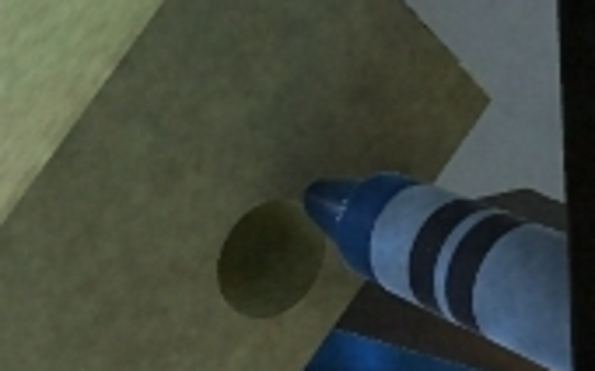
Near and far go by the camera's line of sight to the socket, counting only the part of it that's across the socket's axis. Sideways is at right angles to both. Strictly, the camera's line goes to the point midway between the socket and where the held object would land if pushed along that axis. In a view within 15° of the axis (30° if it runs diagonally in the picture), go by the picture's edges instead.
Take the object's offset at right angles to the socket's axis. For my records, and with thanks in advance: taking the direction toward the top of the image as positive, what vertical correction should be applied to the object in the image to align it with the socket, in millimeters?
-5.9 mm
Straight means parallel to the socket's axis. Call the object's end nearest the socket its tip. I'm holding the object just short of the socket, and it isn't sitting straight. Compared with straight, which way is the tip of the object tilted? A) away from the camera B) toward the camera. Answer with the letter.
A
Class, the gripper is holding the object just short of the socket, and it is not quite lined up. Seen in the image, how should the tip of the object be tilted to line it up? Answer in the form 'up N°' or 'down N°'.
up 3°
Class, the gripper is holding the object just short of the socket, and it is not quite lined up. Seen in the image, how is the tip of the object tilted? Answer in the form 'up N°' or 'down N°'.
down 3°
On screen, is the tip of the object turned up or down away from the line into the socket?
down
